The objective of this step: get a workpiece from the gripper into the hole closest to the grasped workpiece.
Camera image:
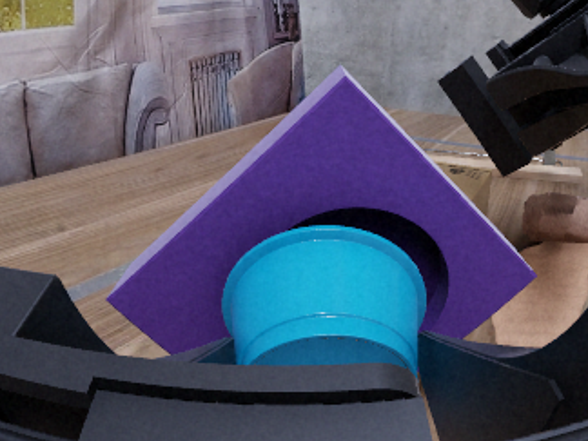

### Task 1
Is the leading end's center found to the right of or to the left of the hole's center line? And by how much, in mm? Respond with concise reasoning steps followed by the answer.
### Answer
Leading end at (324, 309), hole at (352, 295)
Gap along the axis ≈ 8.8 mm
Pushed straight in, it lands at (324, 297)
Its miss has a component of 28.9 px left
Scale that way ≈ 2.59 px/mm
Offset = 28.9 / 2.59 = 11.2 mm
Answer: 11.2 mm left
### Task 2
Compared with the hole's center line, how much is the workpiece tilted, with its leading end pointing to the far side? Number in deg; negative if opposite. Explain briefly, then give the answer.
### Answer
Leading end at (324, 309)
20 mm back along its center line: (326, 346)
If it were straight, that would be at (325, 342)
The difference has a component of 4.6 px to the far side
At about 2.2 px/mm, that's 4.6 / 2.2 = 2.1 mm
Its rear end leans asin(2.1 / 20) = 6° that way, so its leading end points to the near side
Answer: -6
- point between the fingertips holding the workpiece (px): (322, 347)
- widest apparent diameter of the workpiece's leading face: 202 px
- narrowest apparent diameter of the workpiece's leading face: 149 px
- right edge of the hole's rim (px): (449, 283)
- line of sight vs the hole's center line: 33 degrees
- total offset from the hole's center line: 11.1 mm
